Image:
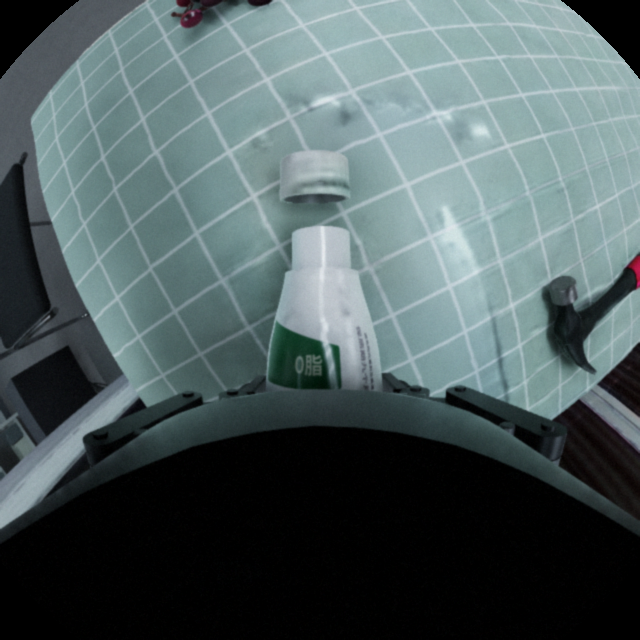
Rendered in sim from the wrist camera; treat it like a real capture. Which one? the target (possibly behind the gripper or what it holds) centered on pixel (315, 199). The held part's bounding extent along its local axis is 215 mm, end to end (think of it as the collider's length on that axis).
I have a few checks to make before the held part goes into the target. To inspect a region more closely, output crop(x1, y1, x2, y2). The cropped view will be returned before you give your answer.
crop(170, 120, 510, 460)
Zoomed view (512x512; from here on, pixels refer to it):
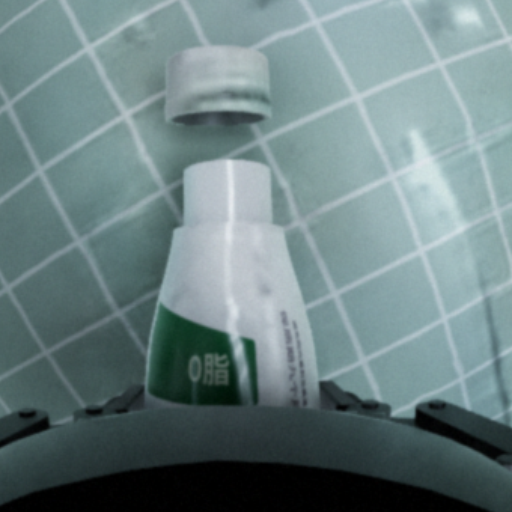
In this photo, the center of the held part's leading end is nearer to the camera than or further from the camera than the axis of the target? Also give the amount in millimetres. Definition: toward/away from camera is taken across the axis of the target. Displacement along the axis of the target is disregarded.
Hard to tell from this view: probably between 7 mm nearer and 8 mm further. A closer look or another angle would help.
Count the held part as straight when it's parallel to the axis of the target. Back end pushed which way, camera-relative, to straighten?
Away from the camera.
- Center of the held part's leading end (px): (226, 171)
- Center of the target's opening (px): (218, 119)
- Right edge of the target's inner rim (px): (265, 118)
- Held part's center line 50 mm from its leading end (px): (230, 315)
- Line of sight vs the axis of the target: 81.3 degrees
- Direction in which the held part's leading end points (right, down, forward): [-0.02, -1.00, -0.05]
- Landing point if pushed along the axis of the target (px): (225, 117)
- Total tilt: 13.5 degrees
